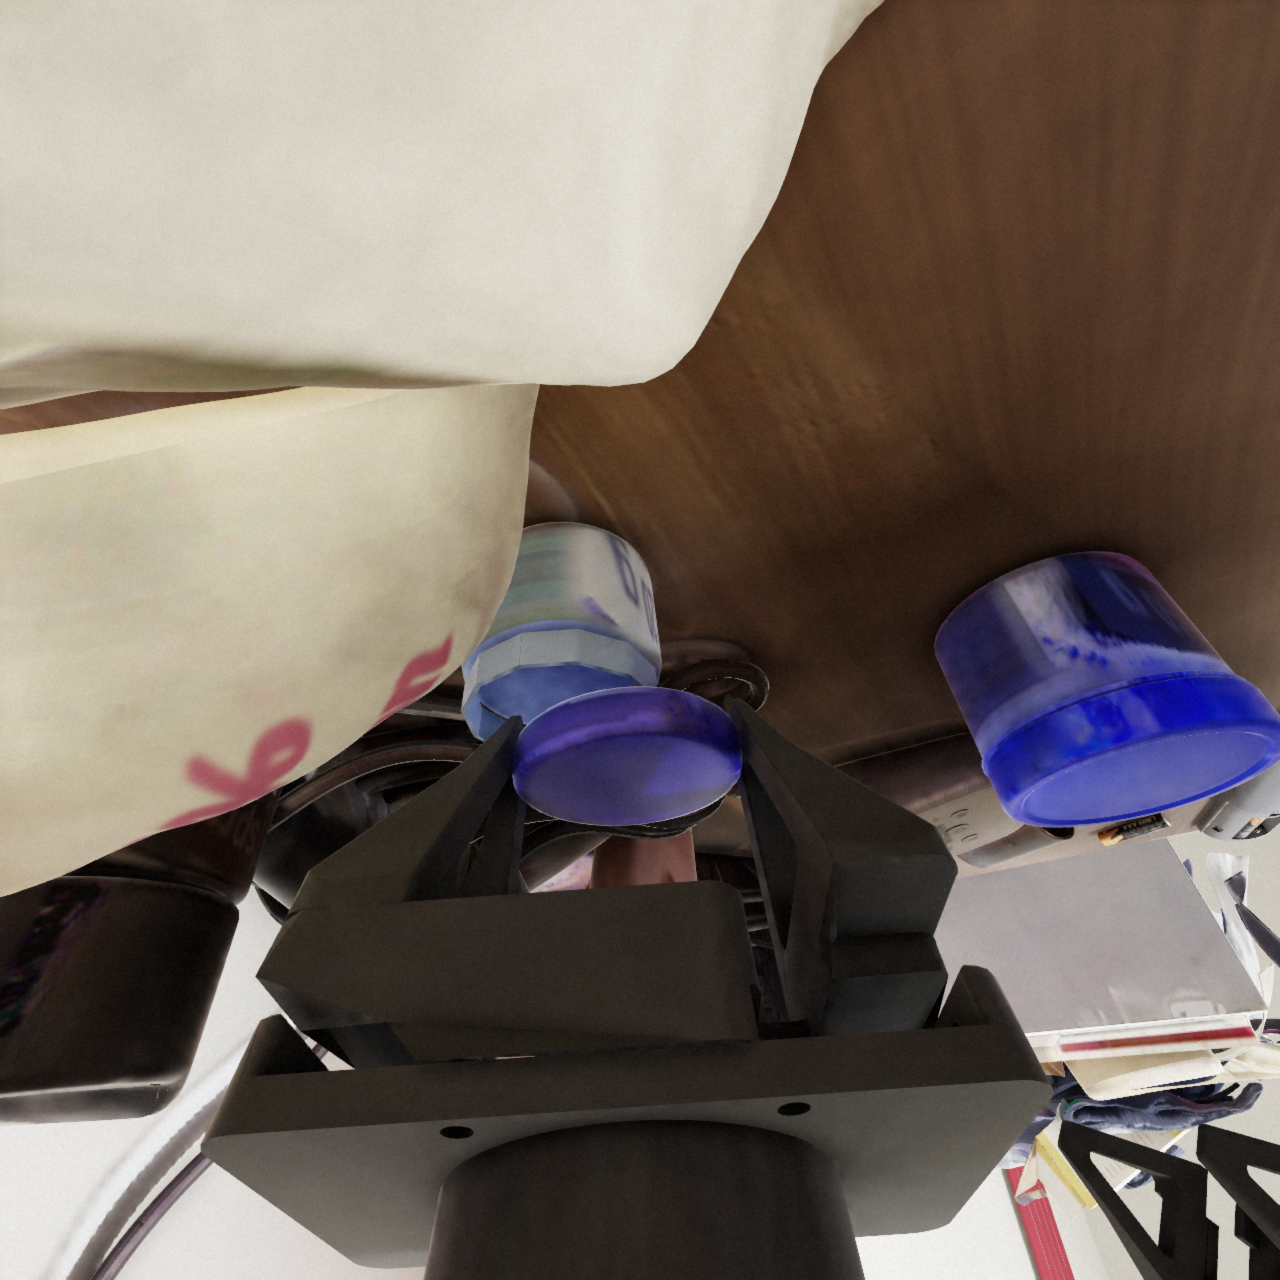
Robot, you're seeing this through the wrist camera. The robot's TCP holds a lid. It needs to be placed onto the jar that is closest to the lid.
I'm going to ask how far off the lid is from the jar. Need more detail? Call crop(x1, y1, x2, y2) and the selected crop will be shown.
crop(280, 540, 850, 1110)
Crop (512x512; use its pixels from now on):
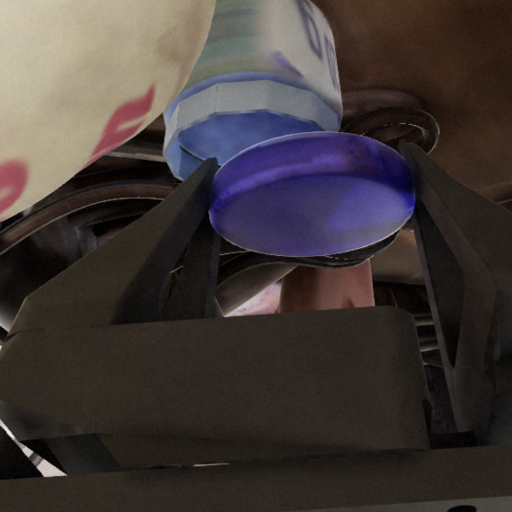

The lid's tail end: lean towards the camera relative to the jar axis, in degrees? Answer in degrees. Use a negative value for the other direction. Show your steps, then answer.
If it were straight, the lid would be seen about 62° from end-on
It's seen about 62° from end-on
Its tail end leans 62 - 62 = 0°
So: 0

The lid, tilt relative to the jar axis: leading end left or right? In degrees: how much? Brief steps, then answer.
Leading end at (313, 180)
10 mm back along its center line: (314, 211)
If it were straight, that would be at (314, 211)
The difference has a component of 0.2 px right
At about 3.41 px/mm, that's 0.2 / 3.41 = 0.1 mm
Its tail end leans asin(0.1 / 10) = 1° that way, so its leading end points left
So: 1° left

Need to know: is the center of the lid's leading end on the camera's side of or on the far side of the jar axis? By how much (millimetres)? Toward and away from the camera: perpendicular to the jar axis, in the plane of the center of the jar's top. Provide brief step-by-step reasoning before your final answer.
Leading end at (313, 180), jar at (254, 160)
Gap along the axis ≈ 6.1 mm
Pushed straight on, it lands at (312, 163)
Its miss has a component of 4.4 px away from the camera
Scale that way ≈ 1.65 px/mm
Offset = 4.4 / 1.65 = 2.7 mm
So: 2.7 mm to the far side

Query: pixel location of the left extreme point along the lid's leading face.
(216, 183)

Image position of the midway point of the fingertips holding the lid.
(312, 164)

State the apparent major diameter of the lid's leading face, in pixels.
192

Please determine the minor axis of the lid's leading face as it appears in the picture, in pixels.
92

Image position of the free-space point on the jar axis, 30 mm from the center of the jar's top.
(251, 256)

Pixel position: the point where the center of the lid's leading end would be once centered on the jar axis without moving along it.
(253, 178)

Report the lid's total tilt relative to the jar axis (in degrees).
0
